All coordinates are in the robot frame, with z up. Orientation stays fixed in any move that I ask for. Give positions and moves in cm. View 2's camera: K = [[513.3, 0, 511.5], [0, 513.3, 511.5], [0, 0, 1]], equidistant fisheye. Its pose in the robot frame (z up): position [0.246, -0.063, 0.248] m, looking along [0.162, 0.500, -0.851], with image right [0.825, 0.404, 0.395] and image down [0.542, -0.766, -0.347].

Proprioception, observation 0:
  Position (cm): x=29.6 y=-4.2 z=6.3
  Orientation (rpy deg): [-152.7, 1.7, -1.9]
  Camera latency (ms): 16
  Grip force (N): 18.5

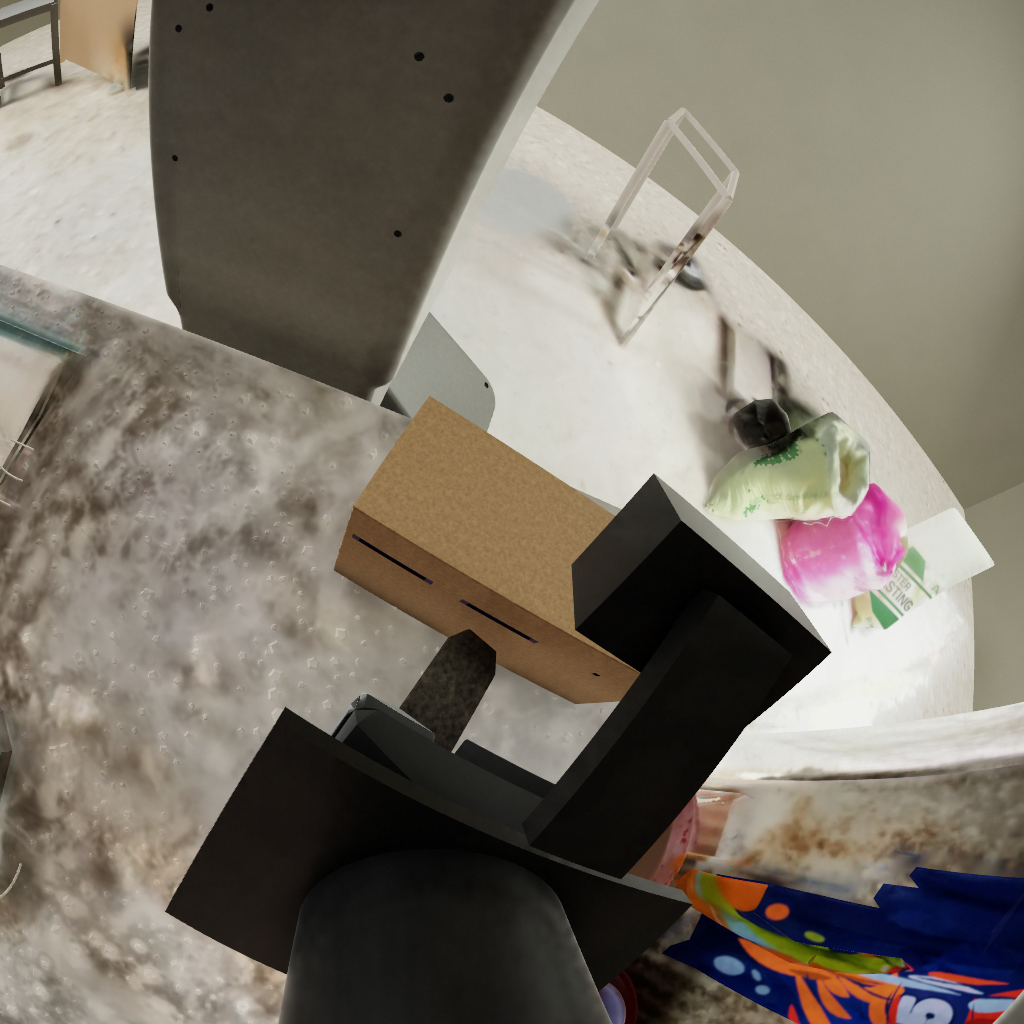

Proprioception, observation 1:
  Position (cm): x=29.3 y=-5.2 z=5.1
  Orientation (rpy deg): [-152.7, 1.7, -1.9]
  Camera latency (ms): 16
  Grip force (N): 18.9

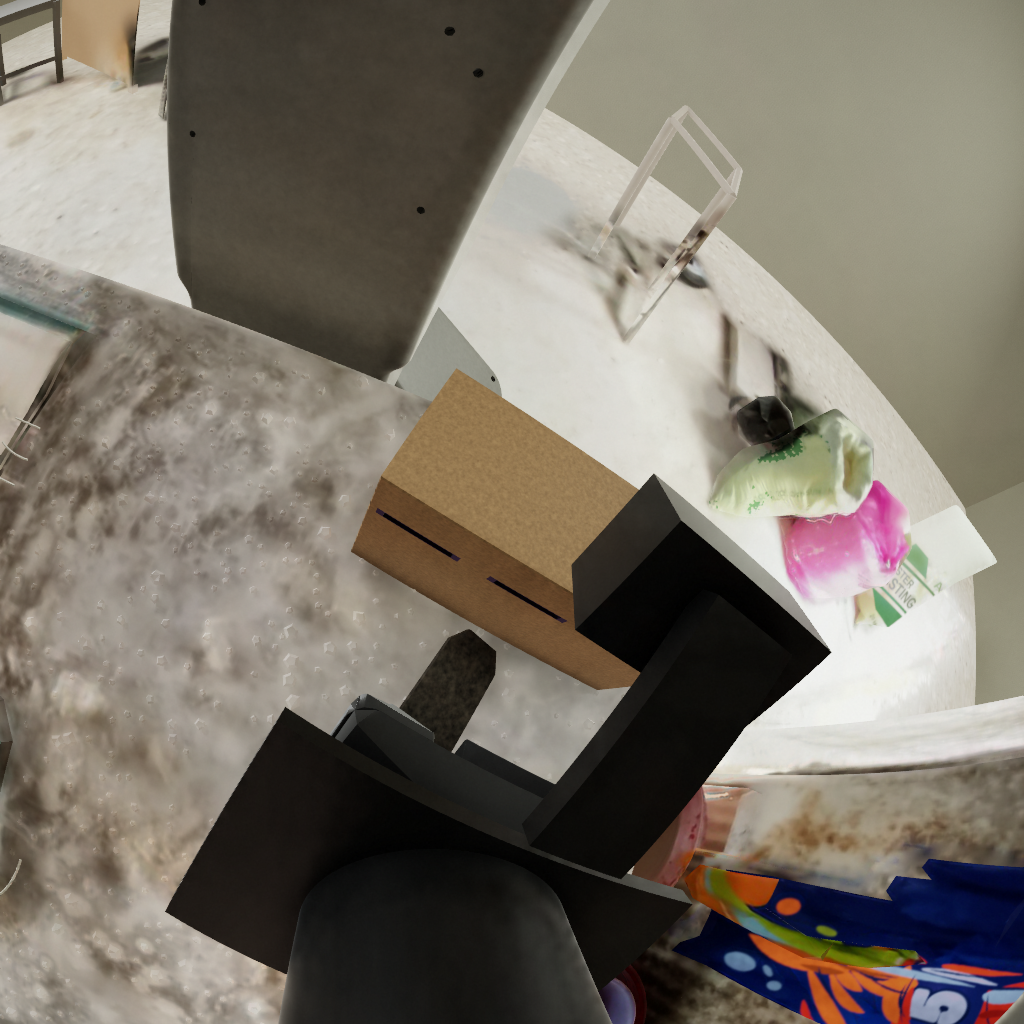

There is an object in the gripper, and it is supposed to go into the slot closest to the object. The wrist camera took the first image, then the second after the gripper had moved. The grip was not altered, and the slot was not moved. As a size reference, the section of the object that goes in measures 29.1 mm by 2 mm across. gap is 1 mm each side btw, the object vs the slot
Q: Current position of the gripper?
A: x=29.3 y=-5.2 z=5.1
